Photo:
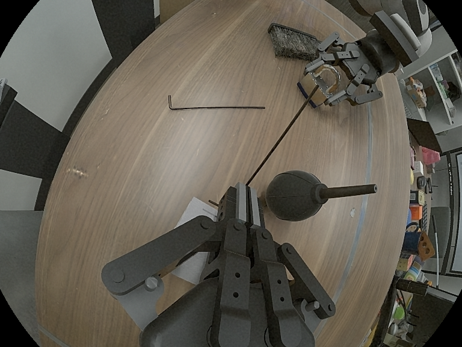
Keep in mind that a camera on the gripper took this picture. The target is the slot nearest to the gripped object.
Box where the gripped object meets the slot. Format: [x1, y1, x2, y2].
[160, 150, 260, 250]
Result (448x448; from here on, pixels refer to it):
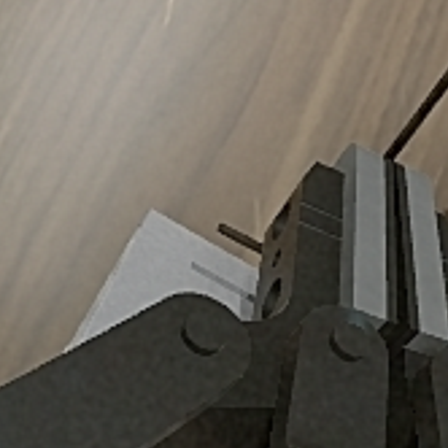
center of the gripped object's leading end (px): (259, 253)
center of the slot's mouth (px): (236, 289)
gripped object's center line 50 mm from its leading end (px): (398, 53)
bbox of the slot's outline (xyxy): [189, 261, 281, 317]
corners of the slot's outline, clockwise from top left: (192, 261), (281, 310), (280, 317), (189, 267)
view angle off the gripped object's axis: 47°
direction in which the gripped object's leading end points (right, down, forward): [-0.47, 0.71, 0.52]
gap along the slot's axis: 8.0 mm
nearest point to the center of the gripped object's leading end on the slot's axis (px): (257, 259)
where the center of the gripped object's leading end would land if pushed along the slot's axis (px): (238, 283)

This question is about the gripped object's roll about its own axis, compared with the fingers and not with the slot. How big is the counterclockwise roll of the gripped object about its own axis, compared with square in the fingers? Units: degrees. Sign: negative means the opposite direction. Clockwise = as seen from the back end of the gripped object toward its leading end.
-6

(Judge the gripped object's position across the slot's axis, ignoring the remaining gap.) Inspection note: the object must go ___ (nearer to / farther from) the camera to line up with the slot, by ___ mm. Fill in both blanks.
Nearer to, 2.4 mm

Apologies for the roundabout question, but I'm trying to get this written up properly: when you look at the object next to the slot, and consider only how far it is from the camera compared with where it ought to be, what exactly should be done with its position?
Move it closer to the camera

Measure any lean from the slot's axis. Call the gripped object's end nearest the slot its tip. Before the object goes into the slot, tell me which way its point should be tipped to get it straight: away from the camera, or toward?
Toward

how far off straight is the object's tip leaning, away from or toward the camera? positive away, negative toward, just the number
+14°
